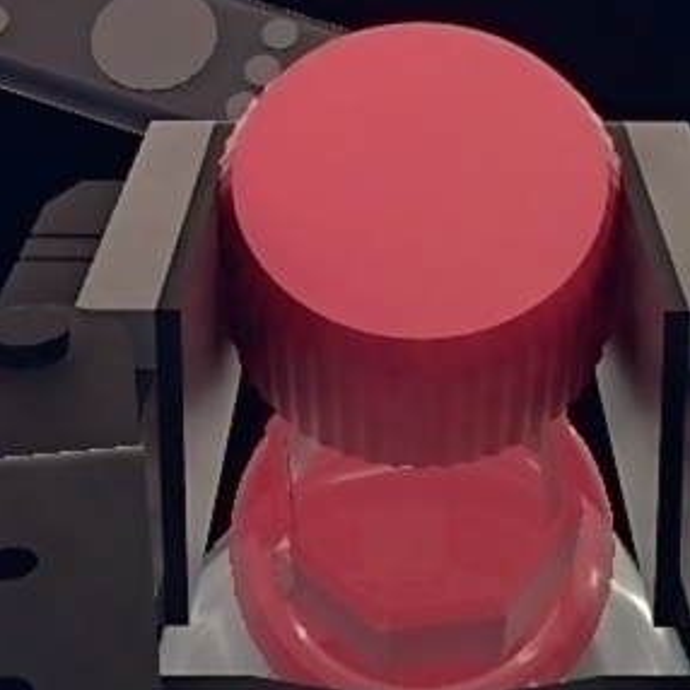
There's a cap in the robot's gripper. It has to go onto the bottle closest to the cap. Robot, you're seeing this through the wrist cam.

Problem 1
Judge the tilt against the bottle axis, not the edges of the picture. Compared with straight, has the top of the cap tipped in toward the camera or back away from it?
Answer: It has tipped 6 degrees back away from the camera.
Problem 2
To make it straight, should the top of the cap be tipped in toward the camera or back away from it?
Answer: It should be tipped 6 degrees in toward the camera.
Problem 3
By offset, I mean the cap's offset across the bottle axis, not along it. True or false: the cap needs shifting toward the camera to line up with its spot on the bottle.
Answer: True
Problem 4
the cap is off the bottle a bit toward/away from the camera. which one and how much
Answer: away, 12.5 mm
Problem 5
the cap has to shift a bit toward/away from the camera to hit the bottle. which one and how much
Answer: toward, 12.5 mm
